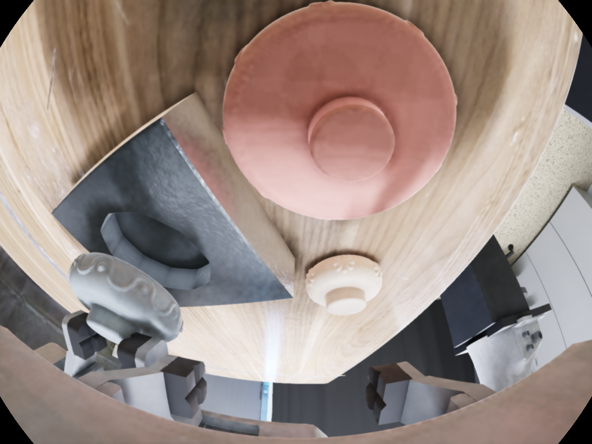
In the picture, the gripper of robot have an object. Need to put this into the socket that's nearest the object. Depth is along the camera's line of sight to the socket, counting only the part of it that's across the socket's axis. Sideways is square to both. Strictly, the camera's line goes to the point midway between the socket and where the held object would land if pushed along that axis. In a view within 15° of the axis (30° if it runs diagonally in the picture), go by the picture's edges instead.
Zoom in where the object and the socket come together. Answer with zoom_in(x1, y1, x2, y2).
zoom_in(30, 170, 240, 380)
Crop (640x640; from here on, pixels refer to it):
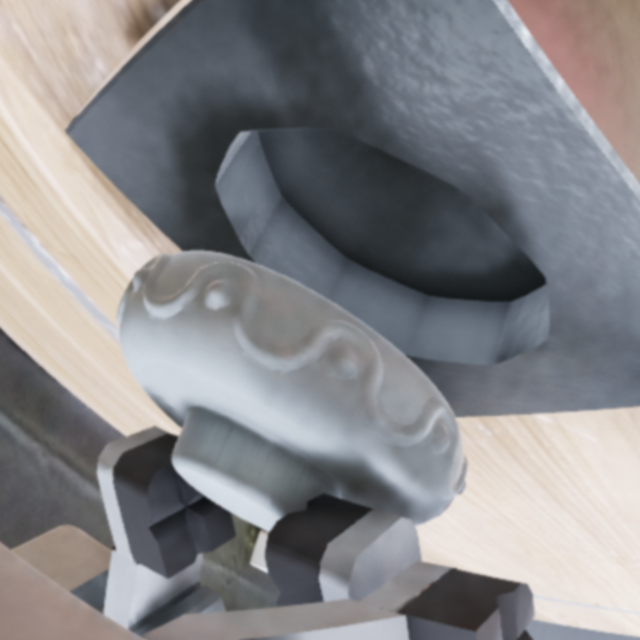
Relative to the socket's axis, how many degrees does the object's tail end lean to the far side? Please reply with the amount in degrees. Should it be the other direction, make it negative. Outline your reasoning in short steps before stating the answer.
If it were straight, the object would be seen about 72° from end-on
It's seen about 70° from end-on
Its tail end leans 72 - 70 = 2° to the near side, so its leading end points to the far side
Answer: -2
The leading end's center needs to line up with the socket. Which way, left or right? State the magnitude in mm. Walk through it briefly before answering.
Leading end at (306, 361), socket at (374, 266)
Gap along the axis ≈ 20.3 mm
Pushed straight in, it lands at (350, 261)
Its miss has a component of 23.8 px left
Scale that way ≈ 5.61 px/mm
Offset = 23.8 / 5.61 = 4.2 mm
Answer: 4.2 mm right
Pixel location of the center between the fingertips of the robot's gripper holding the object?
(233, 474)
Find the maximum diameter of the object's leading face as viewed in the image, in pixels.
335
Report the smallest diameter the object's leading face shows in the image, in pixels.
119
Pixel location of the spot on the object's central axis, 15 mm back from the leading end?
(270, 440)
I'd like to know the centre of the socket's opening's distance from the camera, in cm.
13.1 cm
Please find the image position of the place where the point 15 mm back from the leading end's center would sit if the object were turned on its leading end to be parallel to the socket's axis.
(274, 443)
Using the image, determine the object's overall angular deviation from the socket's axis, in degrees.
4
